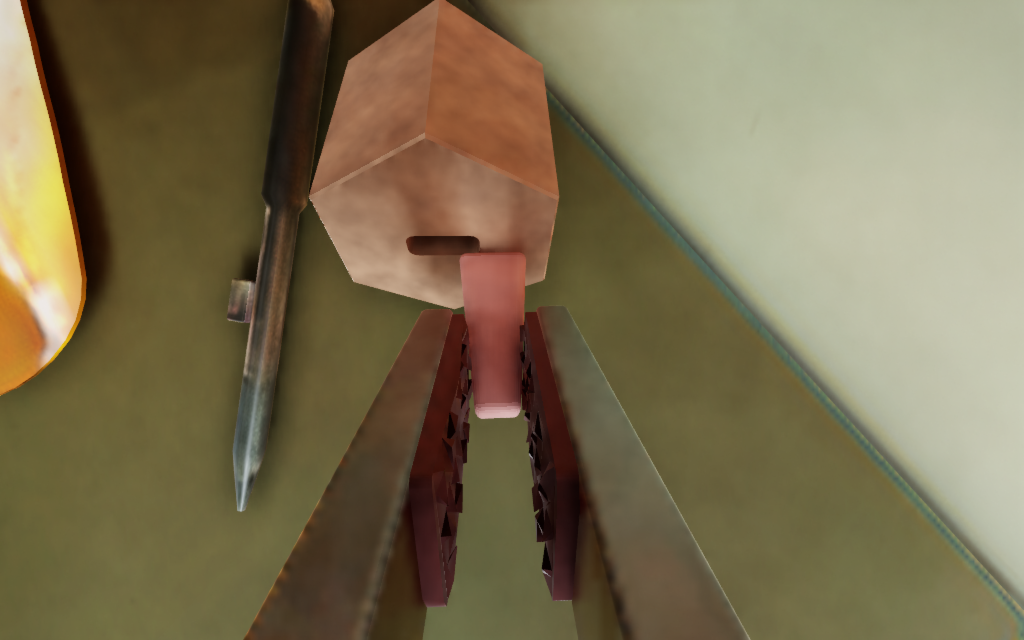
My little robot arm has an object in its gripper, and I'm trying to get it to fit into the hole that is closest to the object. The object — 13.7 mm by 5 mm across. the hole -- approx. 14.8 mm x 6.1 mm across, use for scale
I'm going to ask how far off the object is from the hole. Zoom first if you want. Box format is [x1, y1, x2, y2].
[330, 180, 580, 430]
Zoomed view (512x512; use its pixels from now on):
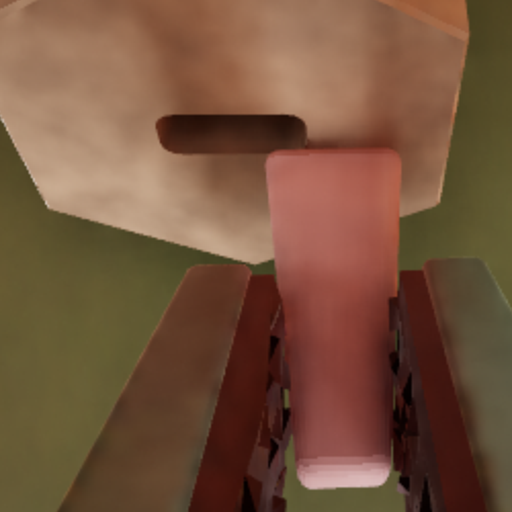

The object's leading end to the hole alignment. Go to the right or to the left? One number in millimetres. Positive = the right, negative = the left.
-10

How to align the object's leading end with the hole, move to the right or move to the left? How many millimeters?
left, 10 mm

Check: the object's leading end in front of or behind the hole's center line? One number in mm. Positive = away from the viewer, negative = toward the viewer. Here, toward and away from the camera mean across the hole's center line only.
2

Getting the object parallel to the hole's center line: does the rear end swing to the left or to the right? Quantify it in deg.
left, 1°
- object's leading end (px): [333, 157]
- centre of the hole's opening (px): [232, 135]
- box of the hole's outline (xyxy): [155, 114, 307, 154]
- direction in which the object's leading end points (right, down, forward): [-0.05, -0.87, 0.49]
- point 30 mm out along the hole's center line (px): [215, 419]
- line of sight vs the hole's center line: 50°

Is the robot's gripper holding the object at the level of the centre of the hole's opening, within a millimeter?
yes
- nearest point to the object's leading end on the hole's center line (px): [232, 141]
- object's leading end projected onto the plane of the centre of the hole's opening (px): [332, 151]
